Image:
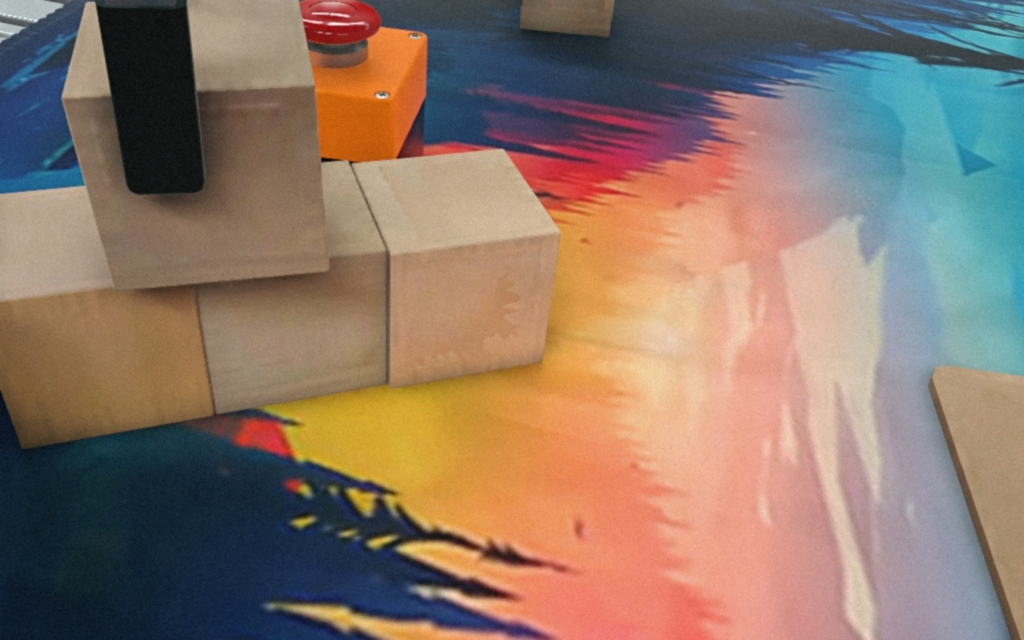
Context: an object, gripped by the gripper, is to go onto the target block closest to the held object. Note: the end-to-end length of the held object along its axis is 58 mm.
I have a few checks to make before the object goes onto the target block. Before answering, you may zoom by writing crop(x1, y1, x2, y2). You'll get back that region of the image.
crop(0, 0, 580, 580)
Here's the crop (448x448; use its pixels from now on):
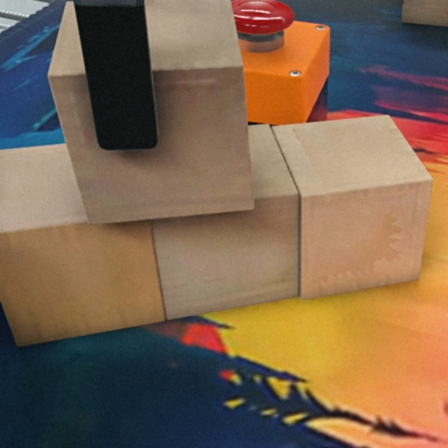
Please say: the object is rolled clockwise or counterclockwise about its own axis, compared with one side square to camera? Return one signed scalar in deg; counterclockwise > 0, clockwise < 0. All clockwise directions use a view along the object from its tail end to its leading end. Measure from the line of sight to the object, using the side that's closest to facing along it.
-4
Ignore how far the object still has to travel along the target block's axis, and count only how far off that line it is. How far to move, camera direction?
16 mm away from the camera.
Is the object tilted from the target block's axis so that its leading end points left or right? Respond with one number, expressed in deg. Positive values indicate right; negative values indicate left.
1
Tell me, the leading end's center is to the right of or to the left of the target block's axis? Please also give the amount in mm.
left, 17 mm
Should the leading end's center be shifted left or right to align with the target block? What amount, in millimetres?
right, 17 mm
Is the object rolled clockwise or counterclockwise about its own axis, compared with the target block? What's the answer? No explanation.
clockwise
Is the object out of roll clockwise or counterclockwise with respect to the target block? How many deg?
clockwise, 6°
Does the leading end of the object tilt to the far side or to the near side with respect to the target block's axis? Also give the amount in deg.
far side, 1°
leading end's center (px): x=172, y=173
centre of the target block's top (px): x=214, y=163
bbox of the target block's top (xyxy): [136, 122, 299, 212]
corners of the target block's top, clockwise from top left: x=136, y=135, x=269, y=122, x=299, y=193, x=148, y=212
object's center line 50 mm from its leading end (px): x=152, y=54
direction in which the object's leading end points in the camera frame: [-0.07, 0.76, 0.64]
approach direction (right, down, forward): [-0.09, 0.78, 0.62]
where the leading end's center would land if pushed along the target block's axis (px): x=174, y=187
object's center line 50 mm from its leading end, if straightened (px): x=156, y=53
